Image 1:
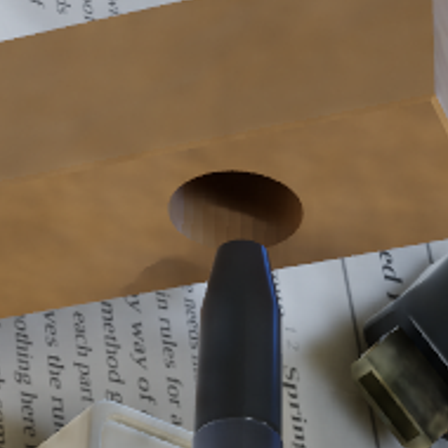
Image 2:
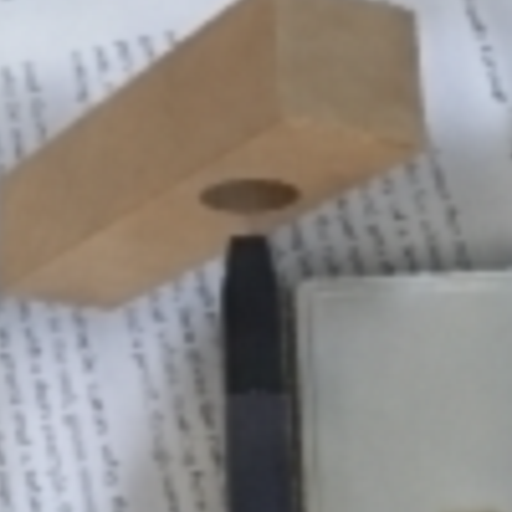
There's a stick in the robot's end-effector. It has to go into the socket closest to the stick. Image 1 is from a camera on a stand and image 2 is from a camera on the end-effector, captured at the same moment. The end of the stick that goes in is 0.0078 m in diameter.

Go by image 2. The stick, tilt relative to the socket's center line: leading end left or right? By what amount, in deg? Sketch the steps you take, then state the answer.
Leading end at [247, 232]
30 mm back along its center line: [259, 469]
If it were straight, that would be at [256, 469]
The difference has a component of 2.8 px right
At about 8.31 px/mm, that's 2.8 / 8.31 = 0.3 mm
Its tail end leans asin(0.3 / 30) = 1° that way, so its leading end points left
Final answer: left, 1°
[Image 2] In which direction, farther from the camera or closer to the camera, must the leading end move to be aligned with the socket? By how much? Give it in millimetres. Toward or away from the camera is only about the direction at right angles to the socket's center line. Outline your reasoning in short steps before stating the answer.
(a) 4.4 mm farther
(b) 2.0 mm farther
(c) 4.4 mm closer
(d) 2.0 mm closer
Image 2: leading end at [247, 232], socket at [249, 196]
Image 1: leading end at [242, 246], socket at [235, 211]
Let g be the gap along the axis, d the offset away from image 2's camera, and s the offset to the right in image 2
s ≈ -0.4 mm
In image 2 it looks 4.5 mm out along the axis: 0.94 g + 0.33 d = 4.5
In image 1 it looks 0.8 mm across the axis (right is positive): -0.57 d + 0.82 s = 0.8
Solving: g = 5.5 mm, d = -2.0 mm
Final answer: b
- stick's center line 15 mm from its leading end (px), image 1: [239, 378]
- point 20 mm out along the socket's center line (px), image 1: [228, 384]
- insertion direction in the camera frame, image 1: [0.09, -0.77, 0.64]
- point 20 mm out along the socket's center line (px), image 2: [255, 347]
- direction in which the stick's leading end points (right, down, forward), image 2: [-0.04, -0.93, 0.37]
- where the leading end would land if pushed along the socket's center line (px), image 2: [245, 191]
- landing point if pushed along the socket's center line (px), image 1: [244, 200]
